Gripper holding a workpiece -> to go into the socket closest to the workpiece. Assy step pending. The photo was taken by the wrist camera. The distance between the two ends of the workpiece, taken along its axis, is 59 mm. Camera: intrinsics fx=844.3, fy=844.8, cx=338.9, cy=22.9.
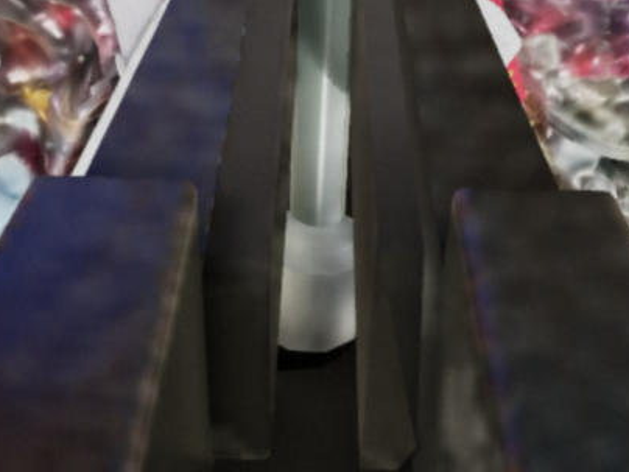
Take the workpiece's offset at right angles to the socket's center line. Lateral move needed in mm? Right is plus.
-0.7 mm
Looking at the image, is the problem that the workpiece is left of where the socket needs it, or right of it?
It's right of it.
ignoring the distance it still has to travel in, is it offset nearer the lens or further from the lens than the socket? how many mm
nearer the lens, 7.0 mm
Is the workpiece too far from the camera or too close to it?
Too close to the camera, by 7.0 mm.
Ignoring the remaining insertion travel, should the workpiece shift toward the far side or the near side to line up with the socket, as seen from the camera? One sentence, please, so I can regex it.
It should shift toward the far side.
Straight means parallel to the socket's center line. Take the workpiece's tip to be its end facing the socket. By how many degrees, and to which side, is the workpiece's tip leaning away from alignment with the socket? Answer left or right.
9 degrees, left
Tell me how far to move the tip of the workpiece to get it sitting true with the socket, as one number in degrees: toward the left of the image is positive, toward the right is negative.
-9°
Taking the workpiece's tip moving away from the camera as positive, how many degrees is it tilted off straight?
-4°
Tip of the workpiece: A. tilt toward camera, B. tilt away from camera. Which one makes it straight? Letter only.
B
